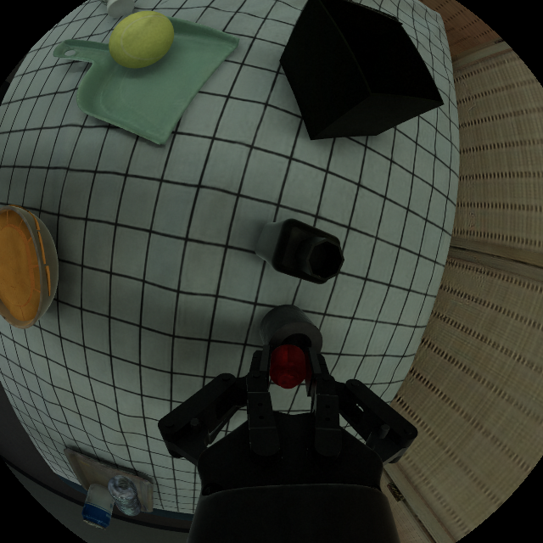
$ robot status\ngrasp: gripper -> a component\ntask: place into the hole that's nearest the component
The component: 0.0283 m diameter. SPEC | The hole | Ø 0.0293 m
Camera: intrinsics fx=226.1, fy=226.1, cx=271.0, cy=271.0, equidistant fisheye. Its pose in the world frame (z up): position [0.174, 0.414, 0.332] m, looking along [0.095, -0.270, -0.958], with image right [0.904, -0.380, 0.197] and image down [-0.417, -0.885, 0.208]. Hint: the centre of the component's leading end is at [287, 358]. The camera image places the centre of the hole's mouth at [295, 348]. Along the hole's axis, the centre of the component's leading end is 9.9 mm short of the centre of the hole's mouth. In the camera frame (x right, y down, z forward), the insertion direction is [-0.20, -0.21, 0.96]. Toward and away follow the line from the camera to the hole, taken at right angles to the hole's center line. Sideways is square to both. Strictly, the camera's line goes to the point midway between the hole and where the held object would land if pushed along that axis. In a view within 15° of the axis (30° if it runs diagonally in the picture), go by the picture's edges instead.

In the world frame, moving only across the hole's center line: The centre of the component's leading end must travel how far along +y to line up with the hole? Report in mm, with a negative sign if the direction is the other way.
-1.6
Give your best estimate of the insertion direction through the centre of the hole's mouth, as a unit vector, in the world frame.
[0.00, 0.00, -1.00]
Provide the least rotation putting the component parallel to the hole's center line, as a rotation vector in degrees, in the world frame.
[3, 14, 0]
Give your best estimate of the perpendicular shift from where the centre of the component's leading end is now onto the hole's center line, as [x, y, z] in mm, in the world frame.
[10.2, -1.6, 0.0]
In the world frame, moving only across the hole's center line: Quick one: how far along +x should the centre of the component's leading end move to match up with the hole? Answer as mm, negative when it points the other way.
10.2
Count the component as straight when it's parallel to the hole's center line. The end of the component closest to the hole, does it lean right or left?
It leans right.
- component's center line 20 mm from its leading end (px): [288, 373]
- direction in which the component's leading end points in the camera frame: [0.04, -0.26, 0.96]
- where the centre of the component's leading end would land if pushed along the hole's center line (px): [284, 351]
